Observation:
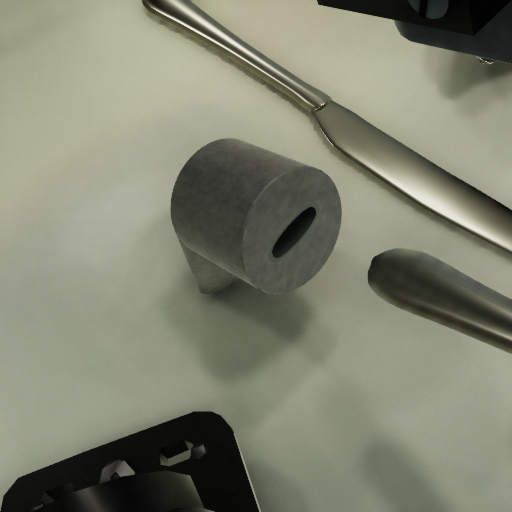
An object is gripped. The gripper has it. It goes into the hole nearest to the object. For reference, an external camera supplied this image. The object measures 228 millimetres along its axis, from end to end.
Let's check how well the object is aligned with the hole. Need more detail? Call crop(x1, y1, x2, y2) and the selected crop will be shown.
crop(202, 120, 512, 430)
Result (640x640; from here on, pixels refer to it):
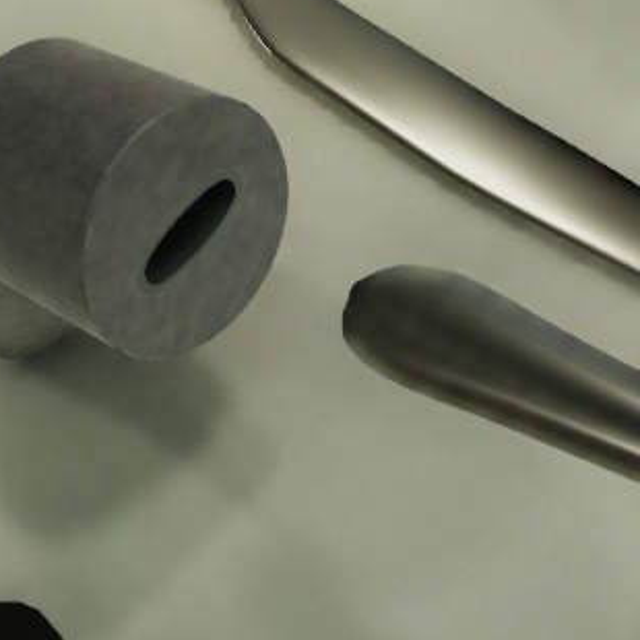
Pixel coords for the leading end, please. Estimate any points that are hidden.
[357, 295]
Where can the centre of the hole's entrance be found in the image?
[190, 231]
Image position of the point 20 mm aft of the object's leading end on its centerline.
[477, 350]
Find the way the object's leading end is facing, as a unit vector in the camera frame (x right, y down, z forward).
[-0.61, -0.33, 0.72]
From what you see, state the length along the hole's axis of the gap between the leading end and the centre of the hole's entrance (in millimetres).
28.0
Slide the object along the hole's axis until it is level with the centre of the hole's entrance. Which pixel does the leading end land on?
[214, 228]
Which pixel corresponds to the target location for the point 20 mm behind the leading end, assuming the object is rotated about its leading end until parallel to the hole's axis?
[478, 351]
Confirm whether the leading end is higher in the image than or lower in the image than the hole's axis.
Higher
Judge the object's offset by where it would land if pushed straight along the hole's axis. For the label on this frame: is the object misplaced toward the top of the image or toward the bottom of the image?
Top
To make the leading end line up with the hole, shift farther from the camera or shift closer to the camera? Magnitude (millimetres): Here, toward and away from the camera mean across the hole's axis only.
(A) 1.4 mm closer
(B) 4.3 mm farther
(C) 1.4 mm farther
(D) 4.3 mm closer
D
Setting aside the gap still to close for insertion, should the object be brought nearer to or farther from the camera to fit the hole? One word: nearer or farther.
nearer
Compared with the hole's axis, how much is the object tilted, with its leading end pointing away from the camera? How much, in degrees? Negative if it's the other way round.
1
